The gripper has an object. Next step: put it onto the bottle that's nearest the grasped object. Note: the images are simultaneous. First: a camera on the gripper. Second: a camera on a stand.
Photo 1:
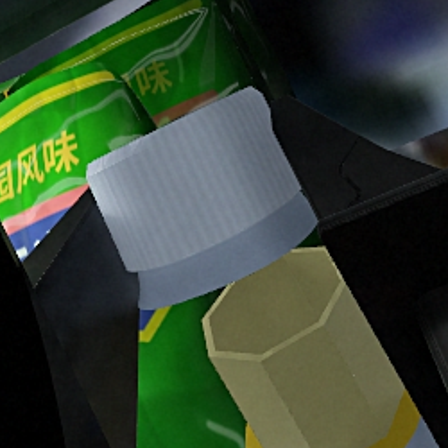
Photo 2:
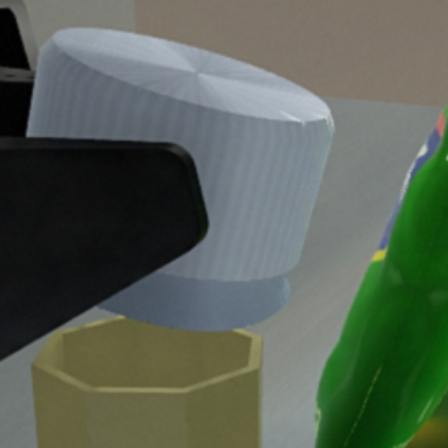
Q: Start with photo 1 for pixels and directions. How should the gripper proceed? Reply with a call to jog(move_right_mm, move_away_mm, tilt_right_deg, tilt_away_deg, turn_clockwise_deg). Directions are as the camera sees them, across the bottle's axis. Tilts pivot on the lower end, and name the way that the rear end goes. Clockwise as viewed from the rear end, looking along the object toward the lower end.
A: jog(2.6, -0.5, -5, -13, 0)

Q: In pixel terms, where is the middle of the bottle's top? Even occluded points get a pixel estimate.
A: (272, 298)

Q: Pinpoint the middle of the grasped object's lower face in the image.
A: (231, 254)

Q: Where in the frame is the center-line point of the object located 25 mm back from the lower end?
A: (173, 131)

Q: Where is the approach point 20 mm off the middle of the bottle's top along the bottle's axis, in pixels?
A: (220, 208)

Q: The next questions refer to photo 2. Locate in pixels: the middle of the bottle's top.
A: (152, 349)

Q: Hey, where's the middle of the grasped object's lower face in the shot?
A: (155, 264)

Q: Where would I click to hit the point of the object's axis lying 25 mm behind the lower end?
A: (194, 83)

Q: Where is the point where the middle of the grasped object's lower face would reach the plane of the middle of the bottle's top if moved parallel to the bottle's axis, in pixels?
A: (157, 342)

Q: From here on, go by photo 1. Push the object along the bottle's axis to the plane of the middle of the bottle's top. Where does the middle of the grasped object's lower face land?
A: (259, 304)
